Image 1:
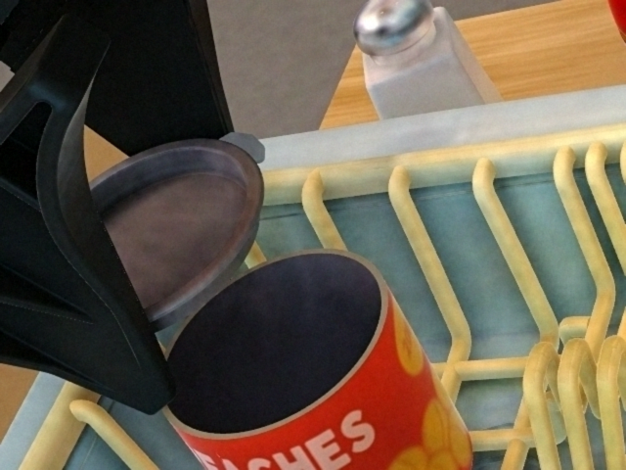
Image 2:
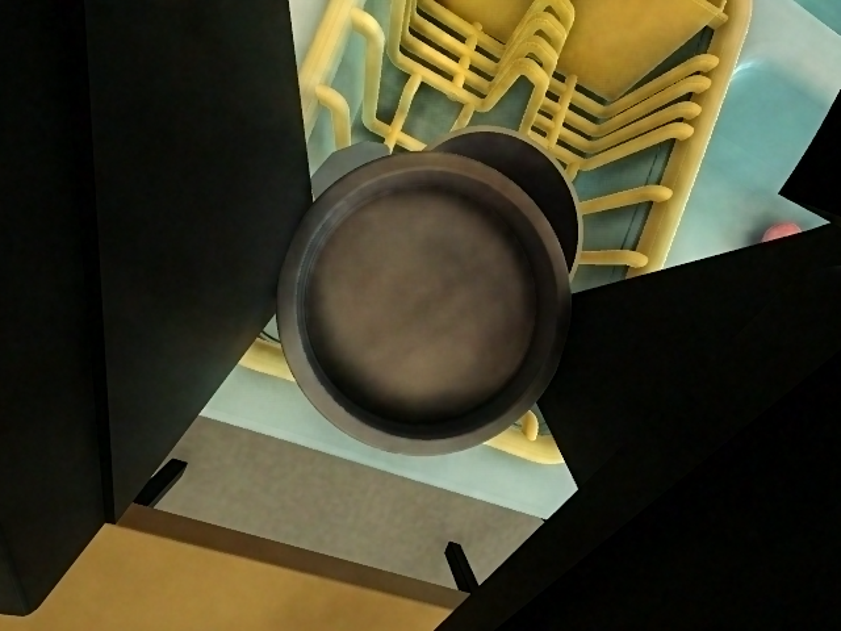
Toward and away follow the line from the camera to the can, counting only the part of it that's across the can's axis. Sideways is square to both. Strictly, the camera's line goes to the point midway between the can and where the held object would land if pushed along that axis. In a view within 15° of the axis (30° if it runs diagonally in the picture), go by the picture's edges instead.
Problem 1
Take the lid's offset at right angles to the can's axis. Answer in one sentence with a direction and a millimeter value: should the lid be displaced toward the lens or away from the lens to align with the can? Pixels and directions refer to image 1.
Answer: It should be displaced 30.0 mm toward the lens.
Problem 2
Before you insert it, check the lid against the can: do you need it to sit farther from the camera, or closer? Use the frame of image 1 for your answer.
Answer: Closer
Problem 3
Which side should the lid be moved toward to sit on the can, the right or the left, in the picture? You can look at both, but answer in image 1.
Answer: right
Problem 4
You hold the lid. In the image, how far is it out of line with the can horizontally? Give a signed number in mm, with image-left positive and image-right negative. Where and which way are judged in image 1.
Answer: +12.0 mm
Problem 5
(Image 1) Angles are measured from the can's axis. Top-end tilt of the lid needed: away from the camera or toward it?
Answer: The top end needs tilting 2° away from the camera.
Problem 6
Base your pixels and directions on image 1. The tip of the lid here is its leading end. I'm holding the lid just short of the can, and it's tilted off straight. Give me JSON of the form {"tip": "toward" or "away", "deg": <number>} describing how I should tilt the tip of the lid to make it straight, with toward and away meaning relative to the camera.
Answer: {"tip": "toward", "deg": 2}
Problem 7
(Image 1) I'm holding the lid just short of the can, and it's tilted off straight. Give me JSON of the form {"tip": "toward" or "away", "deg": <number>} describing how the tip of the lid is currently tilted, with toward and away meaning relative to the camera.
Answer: {"tip": "away", "deg": 2}
